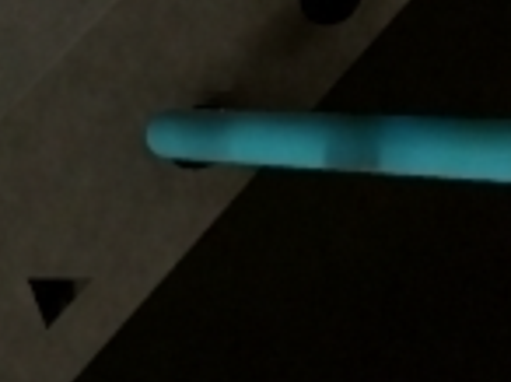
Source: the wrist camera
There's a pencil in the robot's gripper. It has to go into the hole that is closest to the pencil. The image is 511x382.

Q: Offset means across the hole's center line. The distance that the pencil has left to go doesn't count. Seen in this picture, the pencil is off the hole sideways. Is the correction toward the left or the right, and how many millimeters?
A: Toward the right, 5 mm
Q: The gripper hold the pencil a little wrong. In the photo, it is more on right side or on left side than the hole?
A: Left side
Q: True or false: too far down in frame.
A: False
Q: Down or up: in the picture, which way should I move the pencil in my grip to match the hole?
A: down
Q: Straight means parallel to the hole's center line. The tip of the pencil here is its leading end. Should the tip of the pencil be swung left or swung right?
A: It should be swung right.
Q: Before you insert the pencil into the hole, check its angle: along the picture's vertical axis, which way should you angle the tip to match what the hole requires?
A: Up
